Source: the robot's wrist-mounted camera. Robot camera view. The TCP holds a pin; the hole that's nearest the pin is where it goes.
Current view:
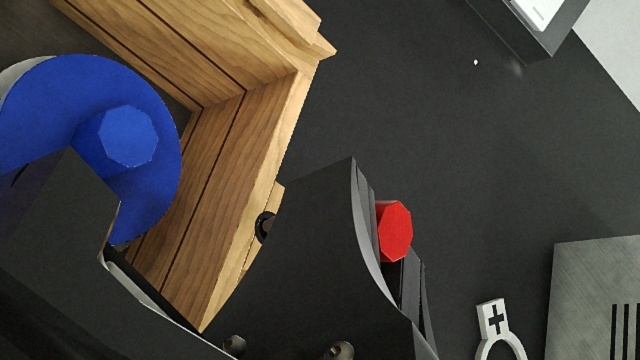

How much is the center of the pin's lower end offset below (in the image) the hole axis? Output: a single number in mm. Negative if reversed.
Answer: -1.2
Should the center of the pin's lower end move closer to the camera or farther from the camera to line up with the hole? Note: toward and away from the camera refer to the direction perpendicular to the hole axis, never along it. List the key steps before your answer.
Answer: Leading end at [265, 225], hole at [268, 229]
Gap along the axis ≈ 3.4 mm
Pushed straight in, it lands at [257, 227]
Its miss has a component of 10.4 px closer to the camera
Scale that way ≈ 2.6 px/mm
Offset = 10.4 / 2.6 = 4.0 mm
So: Farther
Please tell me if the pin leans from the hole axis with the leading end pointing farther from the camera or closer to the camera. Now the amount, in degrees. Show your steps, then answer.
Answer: If it were straight, the pin would be seen about 41° from end-on
It's seen about 44° from end-on
Its rear end leans 44 - 41 = 3° farther from the camera, so its leading end points closer to the camera
So: Closer, 3 degrees
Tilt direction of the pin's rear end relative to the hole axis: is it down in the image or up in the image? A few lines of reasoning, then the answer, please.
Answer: Leading end at [265, 225]
30 mm back along its center line: [345, 229]
If it were straight, that would be at [340, 212]
The difference has a component of 17.6 px down in the image
At about 3.88 px/mm, that's 17.6 / 3.88 = 4.5 mm
Its rear end leans asin(4.5 / 30) = 9° that way, so its leading end points up in the image
So: Down
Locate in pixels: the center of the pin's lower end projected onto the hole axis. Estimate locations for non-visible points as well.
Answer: [276, 228]
